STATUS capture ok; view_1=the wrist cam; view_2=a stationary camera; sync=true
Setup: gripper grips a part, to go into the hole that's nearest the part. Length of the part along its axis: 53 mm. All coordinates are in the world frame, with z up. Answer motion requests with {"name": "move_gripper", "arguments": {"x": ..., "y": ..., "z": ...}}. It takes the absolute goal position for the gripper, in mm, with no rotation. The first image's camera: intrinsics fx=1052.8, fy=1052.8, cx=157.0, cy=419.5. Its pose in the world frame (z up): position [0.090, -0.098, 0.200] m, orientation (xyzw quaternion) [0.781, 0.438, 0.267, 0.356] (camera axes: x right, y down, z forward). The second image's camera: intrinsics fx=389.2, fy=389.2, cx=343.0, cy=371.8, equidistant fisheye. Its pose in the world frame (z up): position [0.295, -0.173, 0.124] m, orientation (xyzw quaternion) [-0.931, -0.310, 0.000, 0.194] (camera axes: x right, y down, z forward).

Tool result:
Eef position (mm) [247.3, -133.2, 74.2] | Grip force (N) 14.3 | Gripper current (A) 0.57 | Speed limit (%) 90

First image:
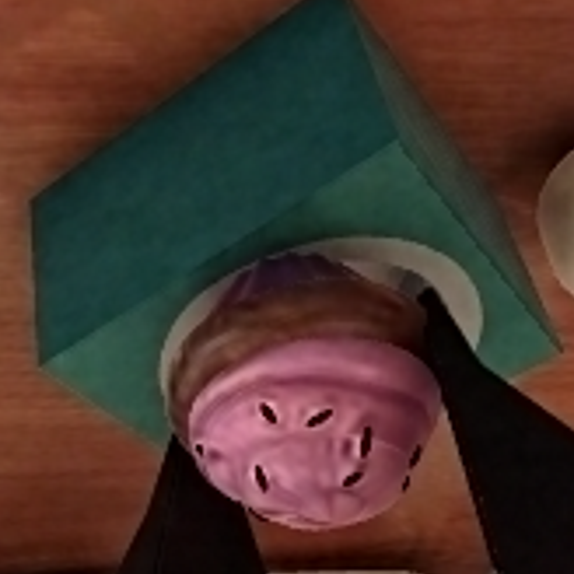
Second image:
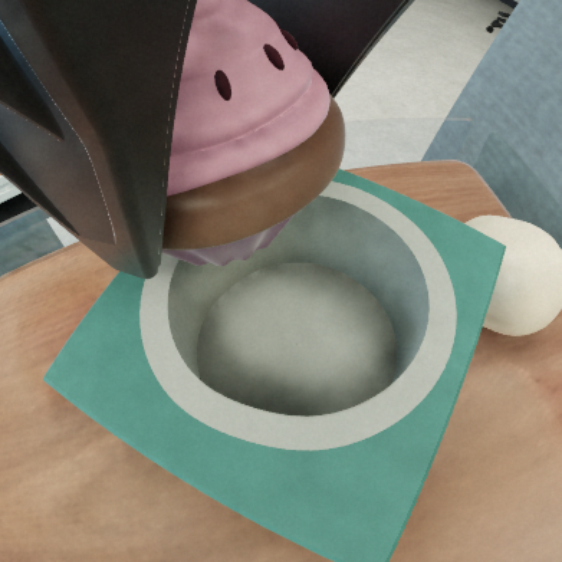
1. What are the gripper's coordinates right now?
[247.3, -133.2, 74.2]

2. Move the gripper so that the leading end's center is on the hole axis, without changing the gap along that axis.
{"name": "move_gripper", "arguments": {"x": 270.8, "y": -134.9, "z": 74.2}}
